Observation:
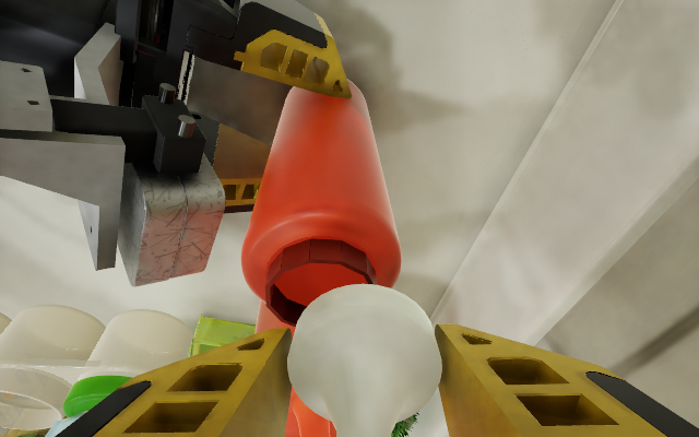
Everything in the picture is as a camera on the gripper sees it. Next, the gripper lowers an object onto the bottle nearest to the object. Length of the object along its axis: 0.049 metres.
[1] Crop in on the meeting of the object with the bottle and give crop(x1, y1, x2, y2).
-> crop(170, 117, 490, 437)
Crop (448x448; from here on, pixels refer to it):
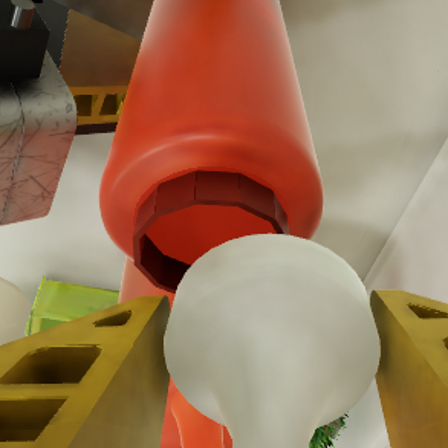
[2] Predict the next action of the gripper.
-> Tilt the object's rear end 4.9 degrees right and 17.5 degrees farther from the camera, pivoting on its leading end. Shift the object 12 mm left and 5 mm closer to the camera. Then slide it straight on.
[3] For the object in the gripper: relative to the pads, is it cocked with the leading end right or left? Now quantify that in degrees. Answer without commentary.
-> right, 1.6 degrees
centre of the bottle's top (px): [211, 255]
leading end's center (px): [270, 314]
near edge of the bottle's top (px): [206, 200]
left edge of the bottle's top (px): [132, 259]
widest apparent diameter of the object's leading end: 194 px
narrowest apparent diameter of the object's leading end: 155 px
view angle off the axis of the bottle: 52.0 degrees
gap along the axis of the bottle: 11 mm
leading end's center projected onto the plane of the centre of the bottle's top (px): [266, 268]
